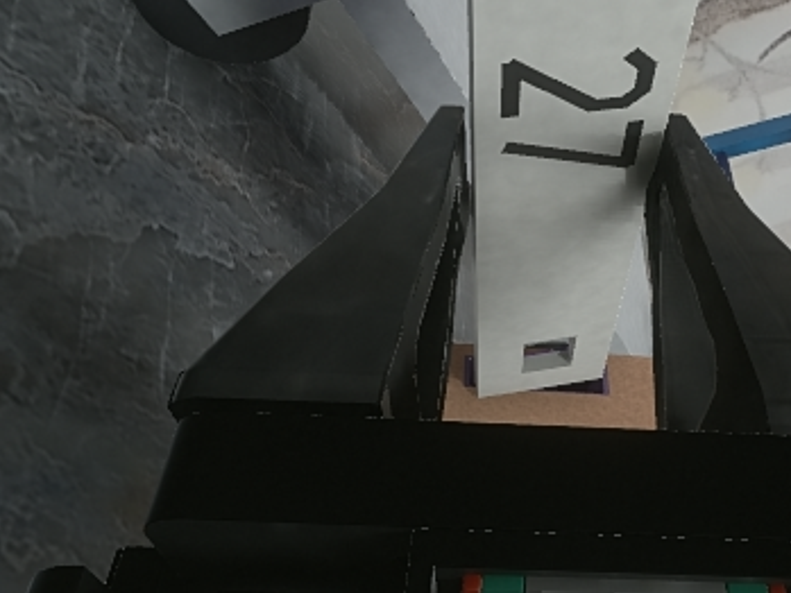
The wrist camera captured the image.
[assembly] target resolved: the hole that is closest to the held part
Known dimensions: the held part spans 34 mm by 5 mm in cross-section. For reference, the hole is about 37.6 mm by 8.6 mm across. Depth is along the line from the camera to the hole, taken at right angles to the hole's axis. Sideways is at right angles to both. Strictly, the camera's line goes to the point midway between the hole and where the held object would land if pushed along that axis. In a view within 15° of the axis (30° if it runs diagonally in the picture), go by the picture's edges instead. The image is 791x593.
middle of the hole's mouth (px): (537, 375)
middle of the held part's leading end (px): (538, 379)
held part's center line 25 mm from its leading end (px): (544, 337)
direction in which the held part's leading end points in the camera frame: [-0.08, 0.62, 0.78]
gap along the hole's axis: 3.5 mm
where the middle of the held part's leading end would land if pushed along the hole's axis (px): (536, 385)

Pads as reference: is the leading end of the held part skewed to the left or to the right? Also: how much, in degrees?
0°

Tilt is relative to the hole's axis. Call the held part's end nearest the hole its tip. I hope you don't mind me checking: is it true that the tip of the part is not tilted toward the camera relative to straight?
Yes

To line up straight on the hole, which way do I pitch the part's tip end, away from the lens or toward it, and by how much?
Toward the lens, 7°

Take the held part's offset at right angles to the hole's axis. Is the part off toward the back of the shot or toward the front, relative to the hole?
Toward the front

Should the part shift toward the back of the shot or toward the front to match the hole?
Toward the back

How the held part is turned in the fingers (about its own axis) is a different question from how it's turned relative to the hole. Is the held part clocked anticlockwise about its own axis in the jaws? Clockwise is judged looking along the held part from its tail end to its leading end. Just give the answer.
yes

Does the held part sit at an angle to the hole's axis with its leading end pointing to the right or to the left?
right

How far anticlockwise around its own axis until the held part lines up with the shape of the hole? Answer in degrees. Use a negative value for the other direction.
-9
